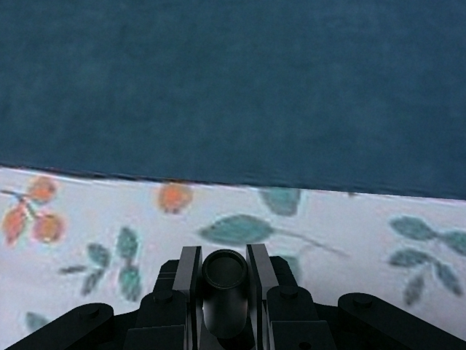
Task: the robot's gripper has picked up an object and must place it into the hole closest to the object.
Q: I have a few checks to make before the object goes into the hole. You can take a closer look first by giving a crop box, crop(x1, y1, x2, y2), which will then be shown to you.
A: crop(140, 180, 310, 350)
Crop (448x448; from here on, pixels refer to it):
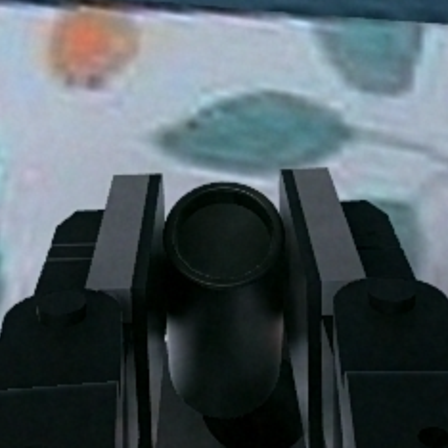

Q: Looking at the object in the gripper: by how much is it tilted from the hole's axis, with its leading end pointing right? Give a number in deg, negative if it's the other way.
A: 0.4

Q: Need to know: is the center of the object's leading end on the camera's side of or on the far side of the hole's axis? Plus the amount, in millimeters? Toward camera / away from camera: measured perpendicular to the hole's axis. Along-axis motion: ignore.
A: Far side, 1.4 mm

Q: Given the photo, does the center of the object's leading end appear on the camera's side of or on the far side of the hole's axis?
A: Far side

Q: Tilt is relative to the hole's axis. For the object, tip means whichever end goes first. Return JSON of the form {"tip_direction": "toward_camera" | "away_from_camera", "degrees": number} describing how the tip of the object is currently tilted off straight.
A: {"tip_direction": "away_from_camera", "degrees": 8.4}

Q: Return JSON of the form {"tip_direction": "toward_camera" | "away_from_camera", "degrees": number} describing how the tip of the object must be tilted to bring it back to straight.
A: {"tip_direction": "toward_camera", "degrees": 8.4}

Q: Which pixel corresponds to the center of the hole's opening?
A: (257, 402)

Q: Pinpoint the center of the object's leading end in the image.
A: (224, 363)

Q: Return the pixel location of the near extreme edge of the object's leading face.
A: (222, 419)

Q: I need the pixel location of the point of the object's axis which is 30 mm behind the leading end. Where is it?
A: (224, 267)

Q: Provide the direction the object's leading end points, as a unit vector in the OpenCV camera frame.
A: [-0.01, 0.69, 0.73]

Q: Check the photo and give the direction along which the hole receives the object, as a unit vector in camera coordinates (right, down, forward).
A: [-0.02, 0.78, 0.62]

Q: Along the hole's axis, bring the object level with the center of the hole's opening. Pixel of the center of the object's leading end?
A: (224, 393)
